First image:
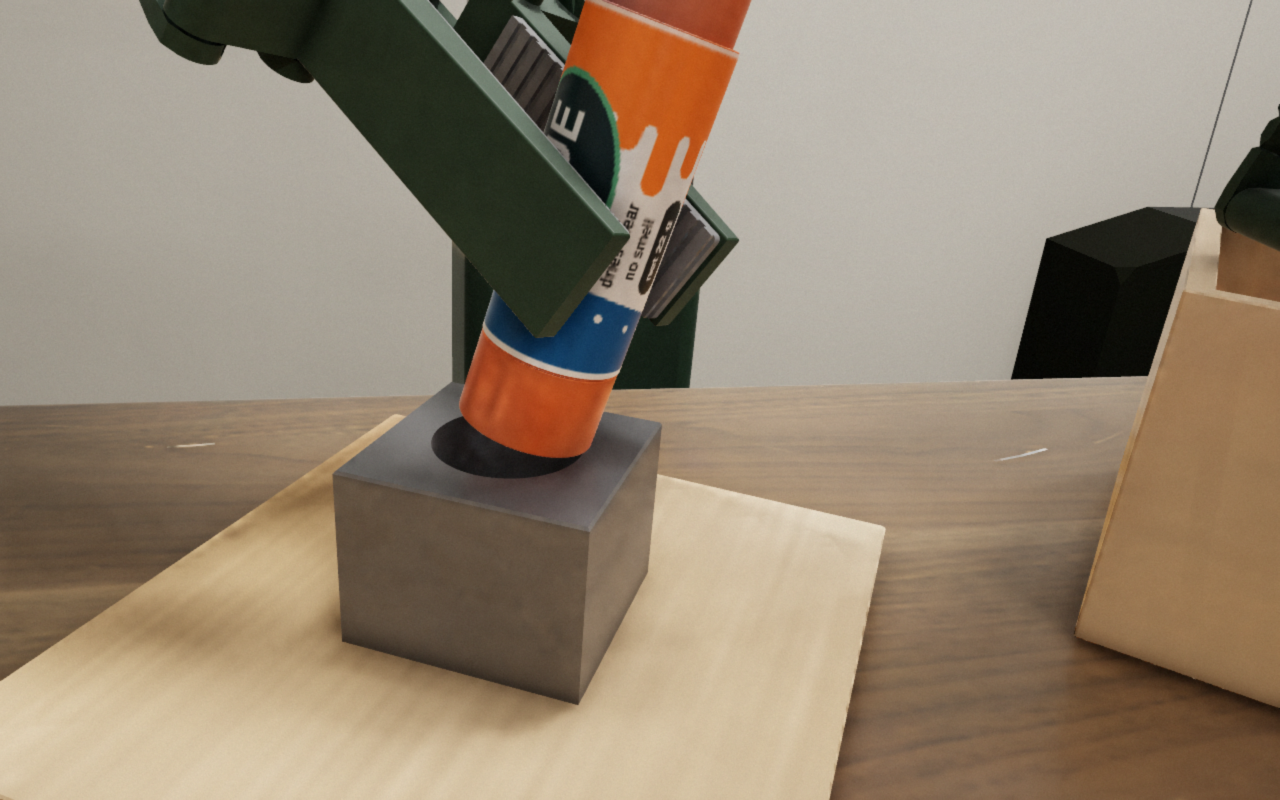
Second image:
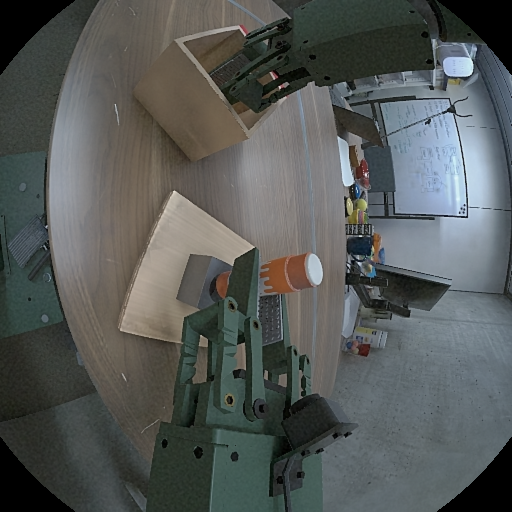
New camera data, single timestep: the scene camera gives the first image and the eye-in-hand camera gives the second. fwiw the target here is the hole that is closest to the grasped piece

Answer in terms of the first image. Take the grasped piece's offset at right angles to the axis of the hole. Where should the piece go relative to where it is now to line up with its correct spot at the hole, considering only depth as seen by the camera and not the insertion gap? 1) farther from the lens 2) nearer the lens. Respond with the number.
1
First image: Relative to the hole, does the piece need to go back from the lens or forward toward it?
Back from the lens, 2 mm.
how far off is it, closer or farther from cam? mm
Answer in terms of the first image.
closer, 2 mm
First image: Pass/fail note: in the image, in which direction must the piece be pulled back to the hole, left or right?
Left
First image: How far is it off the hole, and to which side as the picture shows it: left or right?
3 mm to the right
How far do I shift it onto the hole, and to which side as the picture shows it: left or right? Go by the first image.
3 mm to the left
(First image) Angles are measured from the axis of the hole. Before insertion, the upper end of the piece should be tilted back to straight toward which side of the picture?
Left
